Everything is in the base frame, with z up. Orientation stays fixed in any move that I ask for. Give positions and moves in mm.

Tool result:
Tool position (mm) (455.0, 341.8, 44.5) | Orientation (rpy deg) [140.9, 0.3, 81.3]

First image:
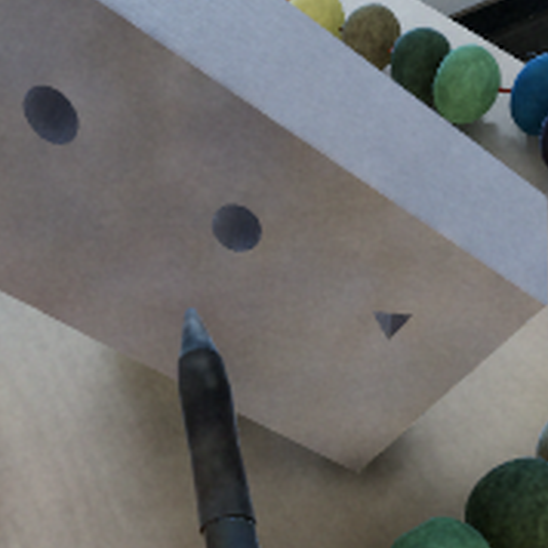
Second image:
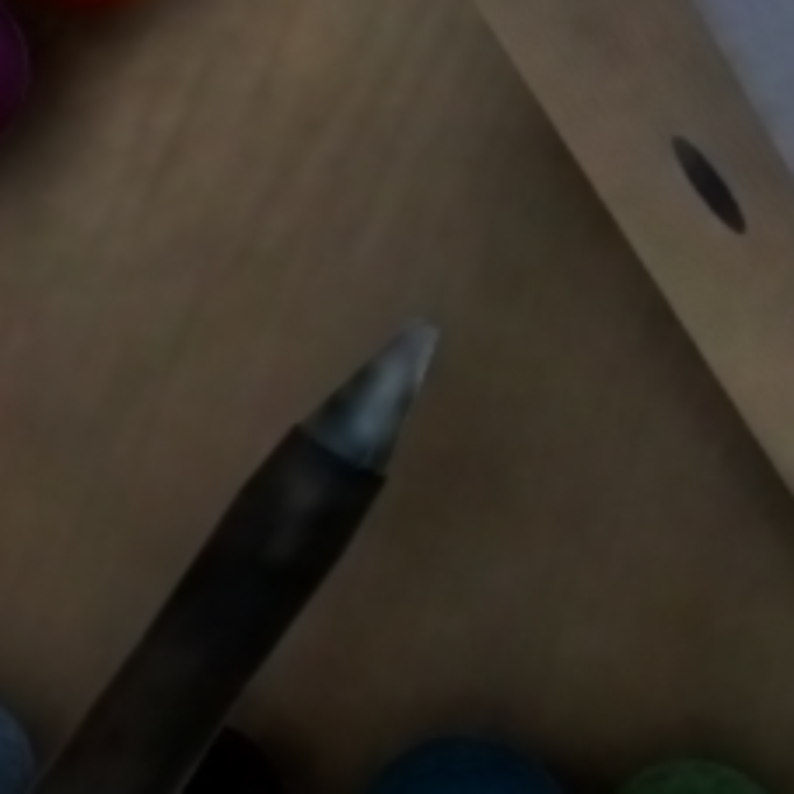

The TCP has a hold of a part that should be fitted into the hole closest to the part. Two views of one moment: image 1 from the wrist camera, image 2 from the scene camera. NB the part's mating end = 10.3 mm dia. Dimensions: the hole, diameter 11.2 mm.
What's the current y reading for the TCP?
341.8 mm
